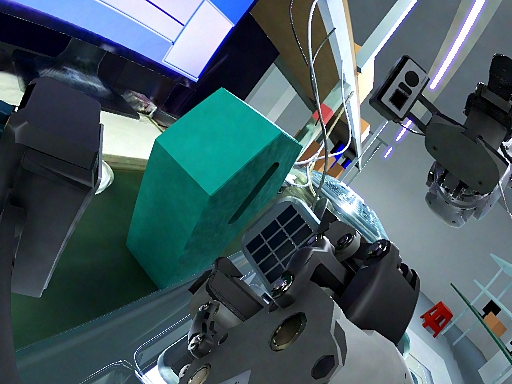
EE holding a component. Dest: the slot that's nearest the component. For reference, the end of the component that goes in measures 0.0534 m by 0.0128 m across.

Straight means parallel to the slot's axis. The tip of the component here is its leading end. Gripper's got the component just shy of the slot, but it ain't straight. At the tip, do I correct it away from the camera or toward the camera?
Toward

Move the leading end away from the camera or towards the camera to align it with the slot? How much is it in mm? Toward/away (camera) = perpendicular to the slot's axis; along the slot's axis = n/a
Hard to tell from this view: somewhere between 9 mm towards and 1 mm away. I'd look again from closer, or from another side.

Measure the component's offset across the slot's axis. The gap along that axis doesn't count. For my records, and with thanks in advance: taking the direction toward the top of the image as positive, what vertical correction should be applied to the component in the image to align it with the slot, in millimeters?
+6 mm

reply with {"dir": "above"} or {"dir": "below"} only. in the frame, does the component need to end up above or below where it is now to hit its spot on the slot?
{"dir": "above"}

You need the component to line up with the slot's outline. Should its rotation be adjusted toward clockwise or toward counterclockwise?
It should be adjusted toward counterclockwise.

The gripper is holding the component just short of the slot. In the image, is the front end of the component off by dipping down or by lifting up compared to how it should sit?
up

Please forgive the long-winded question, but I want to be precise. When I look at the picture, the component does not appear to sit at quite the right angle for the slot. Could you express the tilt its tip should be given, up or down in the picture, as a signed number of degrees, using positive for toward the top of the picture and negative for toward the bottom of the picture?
-10°

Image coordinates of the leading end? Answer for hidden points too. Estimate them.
(264, 216)

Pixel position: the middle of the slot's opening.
(253, 194)

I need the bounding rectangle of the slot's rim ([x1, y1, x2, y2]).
[225, 161, 281, 225]

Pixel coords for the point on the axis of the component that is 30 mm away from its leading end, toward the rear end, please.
(289, 251)

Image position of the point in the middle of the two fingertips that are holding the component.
(292, 254)

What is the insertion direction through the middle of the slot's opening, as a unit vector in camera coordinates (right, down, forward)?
[-0.71, -0.64, 0.29]

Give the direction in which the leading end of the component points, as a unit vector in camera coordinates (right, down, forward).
[-0.52, -0.71, 0.48]

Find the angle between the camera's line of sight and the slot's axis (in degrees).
73 deg

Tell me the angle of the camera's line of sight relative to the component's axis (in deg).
67 deg

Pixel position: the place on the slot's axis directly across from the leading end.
(269, 208)

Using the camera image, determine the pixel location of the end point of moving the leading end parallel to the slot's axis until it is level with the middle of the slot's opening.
(249, 201)
